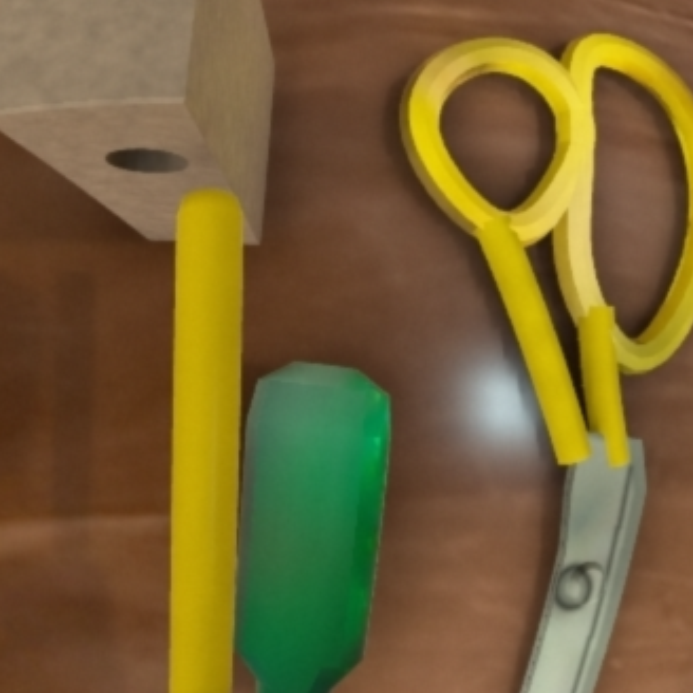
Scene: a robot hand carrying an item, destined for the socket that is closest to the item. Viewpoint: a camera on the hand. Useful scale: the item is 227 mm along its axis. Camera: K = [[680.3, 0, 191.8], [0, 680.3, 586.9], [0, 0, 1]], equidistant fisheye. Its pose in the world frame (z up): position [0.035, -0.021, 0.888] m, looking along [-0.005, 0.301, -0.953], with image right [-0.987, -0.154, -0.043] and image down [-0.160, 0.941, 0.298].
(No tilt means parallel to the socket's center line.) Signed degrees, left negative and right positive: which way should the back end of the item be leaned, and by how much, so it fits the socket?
-2.9°
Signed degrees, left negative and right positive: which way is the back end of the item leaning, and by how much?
+2.9°
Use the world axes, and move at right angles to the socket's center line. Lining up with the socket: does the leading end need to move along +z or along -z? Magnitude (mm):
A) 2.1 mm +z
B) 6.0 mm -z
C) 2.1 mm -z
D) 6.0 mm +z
B
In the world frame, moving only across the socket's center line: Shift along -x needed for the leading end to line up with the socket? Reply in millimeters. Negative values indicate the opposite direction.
-8.9
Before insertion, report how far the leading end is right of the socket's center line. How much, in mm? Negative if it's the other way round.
8.4
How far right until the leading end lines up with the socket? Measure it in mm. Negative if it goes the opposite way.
-8.4
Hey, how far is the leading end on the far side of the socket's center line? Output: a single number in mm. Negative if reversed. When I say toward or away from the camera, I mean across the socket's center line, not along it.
-6.8
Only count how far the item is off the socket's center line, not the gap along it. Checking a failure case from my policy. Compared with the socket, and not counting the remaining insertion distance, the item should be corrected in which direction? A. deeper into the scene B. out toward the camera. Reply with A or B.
A
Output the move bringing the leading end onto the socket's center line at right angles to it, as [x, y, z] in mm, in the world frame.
[8.9, 0.6, -6.0]
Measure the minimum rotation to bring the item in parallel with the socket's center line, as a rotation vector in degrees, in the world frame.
[-4, 0, -3]
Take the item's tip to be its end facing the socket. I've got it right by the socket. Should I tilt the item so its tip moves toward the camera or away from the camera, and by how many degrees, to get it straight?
Tip toward the camera, 4.1°
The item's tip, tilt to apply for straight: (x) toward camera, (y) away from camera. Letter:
x
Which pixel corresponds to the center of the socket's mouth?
x=147, y=161
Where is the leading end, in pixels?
x=210, y=193
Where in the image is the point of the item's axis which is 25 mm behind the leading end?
x=204, y=389
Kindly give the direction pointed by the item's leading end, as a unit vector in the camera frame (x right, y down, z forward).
[0.03, -0.97, -0.24]
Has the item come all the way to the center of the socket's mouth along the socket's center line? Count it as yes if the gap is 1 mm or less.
No
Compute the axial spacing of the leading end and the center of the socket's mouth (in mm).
5.8
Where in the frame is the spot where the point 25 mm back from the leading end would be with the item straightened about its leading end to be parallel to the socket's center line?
x=193, y=389
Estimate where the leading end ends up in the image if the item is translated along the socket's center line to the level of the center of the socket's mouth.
x=214, y=150
